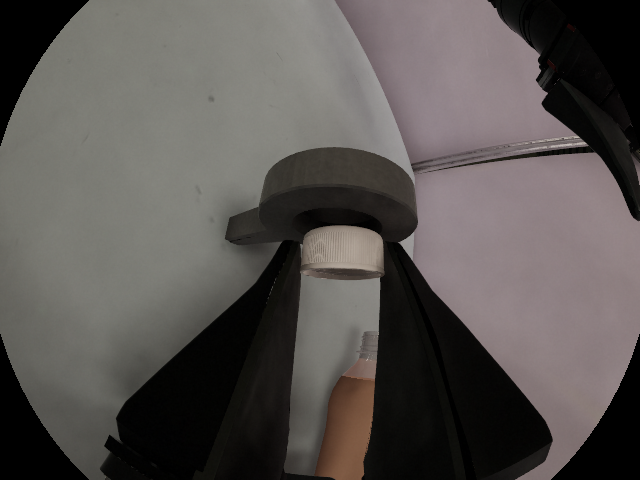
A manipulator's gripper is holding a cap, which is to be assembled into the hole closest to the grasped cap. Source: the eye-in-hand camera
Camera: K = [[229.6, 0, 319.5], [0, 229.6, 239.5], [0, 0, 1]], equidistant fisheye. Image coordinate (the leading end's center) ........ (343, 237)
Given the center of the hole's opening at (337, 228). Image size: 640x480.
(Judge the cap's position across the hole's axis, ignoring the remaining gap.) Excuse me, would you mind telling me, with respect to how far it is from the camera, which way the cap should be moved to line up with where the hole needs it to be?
Nearer the camera
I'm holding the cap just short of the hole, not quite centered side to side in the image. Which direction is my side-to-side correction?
Leftward.
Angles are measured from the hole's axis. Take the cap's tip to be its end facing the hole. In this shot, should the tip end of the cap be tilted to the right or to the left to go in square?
It should be tilted to the right.
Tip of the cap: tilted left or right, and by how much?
Left by 2°
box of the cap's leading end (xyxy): [304, 223, 382, 247]
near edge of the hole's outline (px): (337, 207)
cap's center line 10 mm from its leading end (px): (342, 264)
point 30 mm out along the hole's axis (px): (330, 314)
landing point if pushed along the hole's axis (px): (343, 232)
